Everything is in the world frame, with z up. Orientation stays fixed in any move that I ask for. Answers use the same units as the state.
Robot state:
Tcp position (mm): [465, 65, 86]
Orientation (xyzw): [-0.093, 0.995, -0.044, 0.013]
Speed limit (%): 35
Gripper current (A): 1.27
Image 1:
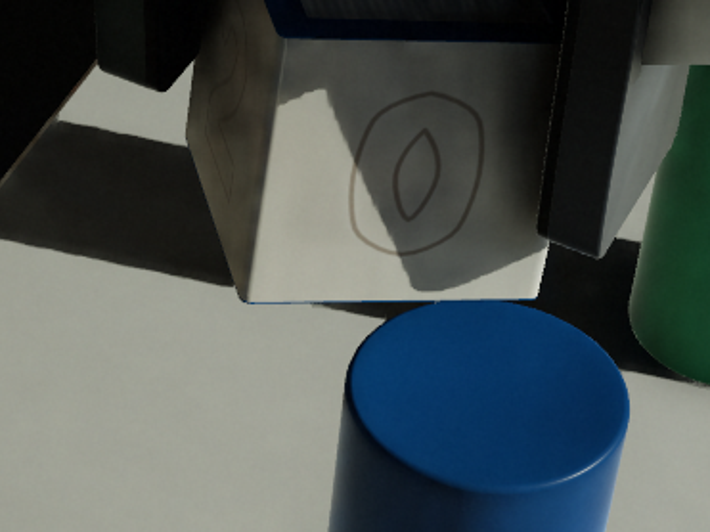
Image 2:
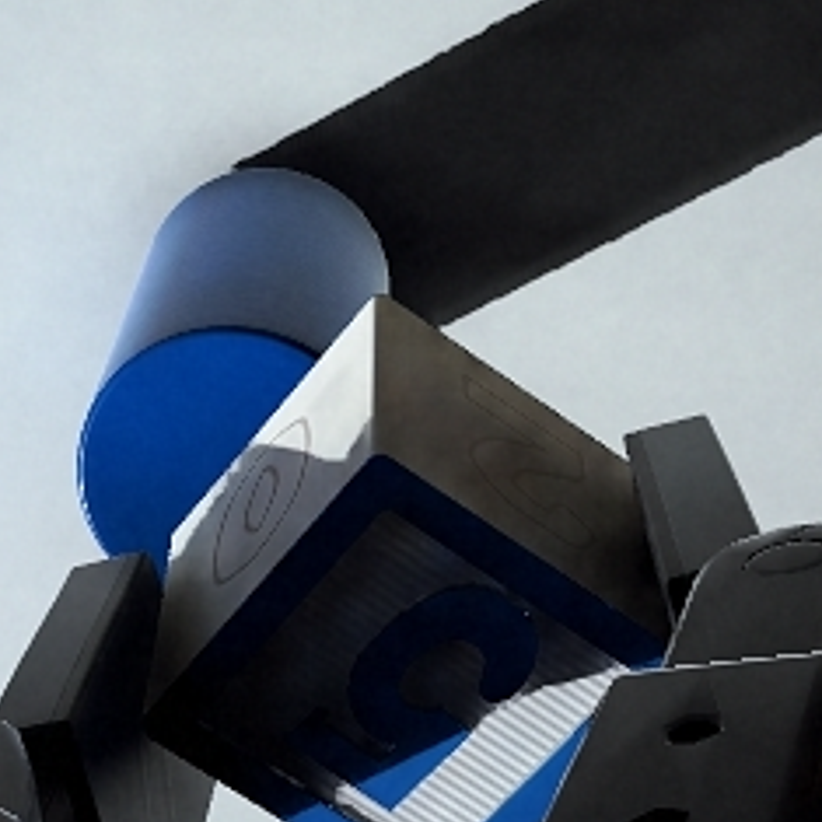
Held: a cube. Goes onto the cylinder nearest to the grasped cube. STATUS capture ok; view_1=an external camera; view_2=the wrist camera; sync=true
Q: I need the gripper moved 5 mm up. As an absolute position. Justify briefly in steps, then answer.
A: Now at [465, 65, 86]
Move by [0, 0, 5]
x: 465 + 0 = 465
y: 65 + 0 = 65
z: 86 + 5 = 91
So: [465, 65, 91]
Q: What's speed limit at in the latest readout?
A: 35%
